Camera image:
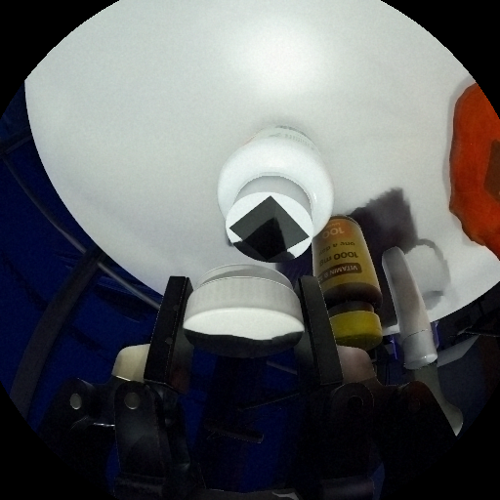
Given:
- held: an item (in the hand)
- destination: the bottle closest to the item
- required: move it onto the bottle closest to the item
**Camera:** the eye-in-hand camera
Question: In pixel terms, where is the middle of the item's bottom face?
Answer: (243, 298)

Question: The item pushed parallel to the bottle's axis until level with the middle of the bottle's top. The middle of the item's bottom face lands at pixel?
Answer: (252, 263)

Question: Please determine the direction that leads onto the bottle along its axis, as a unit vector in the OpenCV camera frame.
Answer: [0.19, -0.68, 0.71]

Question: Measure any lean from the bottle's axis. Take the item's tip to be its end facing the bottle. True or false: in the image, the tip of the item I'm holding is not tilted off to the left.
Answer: False

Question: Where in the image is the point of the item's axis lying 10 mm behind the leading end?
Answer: (243, 322)

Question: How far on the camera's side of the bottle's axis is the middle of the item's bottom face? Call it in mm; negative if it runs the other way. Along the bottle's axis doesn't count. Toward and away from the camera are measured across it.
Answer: -18.1

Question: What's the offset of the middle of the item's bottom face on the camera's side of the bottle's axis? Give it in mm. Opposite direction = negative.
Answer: -18.1

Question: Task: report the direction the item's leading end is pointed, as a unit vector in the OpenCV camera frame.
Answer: [-0.01, -0.66, 0.75]

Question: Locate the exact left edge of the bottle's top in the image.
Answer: (225, 222)

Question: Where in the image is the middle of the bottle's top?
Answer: (268, 232)

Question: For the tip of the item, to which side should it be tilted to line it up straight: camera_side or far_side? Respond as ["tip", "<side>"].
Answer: ["tip", "camera_side"]

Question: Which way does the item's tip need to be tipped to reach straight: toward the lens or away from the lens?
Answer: Toward the lens, by 4°.

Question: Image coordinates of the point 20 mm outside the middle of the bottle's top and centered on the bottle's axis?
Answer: (260, 275)
